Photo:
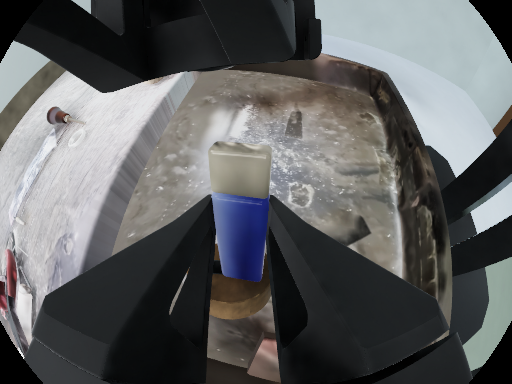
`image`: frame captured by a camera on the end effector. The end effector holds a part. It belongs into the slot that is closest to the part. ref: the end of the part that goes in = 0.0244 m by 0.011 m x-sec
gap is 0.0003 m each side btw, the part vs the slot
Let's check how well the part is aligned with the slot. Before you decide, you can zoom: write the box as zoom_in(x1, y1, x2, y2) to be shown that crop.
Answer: zoom_in(160, 120, 350, 310)
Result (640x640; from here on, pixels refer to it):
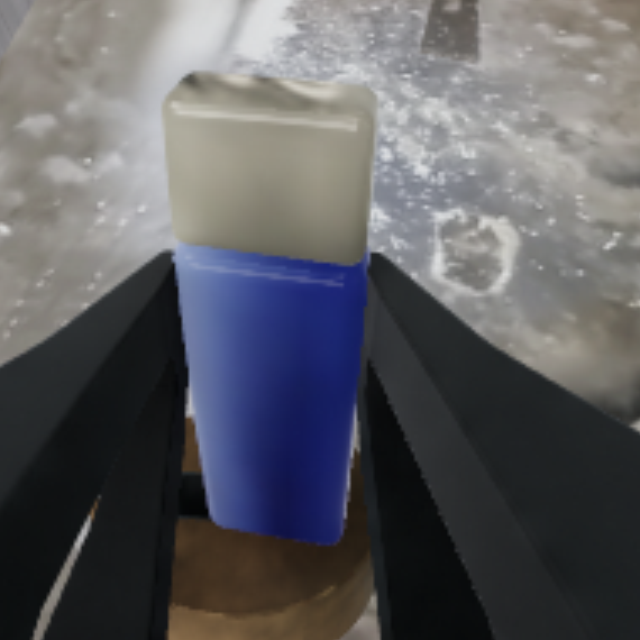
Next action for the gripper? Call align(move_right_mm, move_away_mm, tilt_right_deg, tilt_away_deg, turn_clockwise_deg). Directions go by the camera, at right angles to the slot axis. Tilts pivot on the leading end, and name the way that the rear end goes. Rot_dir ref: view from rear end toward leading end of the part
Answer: align(-7.5, 7.1, 0, 10, -11)
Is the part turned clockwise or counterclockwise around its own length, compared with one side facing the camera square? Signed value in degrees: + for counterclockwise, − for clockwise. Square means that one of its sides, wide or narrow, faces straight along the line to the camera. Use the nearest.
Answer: -12
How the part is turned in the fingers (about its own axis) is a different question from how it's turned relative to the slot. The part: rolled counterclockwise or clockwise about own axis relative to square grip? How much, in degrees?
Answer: 12° clockwise
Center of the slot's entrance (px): (236, 496)
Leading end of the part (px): (278, 517)
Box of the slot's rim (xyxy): [171, 474, 302, 519]
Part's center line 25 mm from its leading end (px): (277, 431)
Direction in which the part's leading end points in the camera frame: [-0.05, 0.83, 0.55]
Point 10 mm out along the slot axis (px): (234, 458)
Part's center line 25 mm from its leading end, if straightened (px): (276, 411)
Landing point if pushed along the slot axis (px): (278, 521)
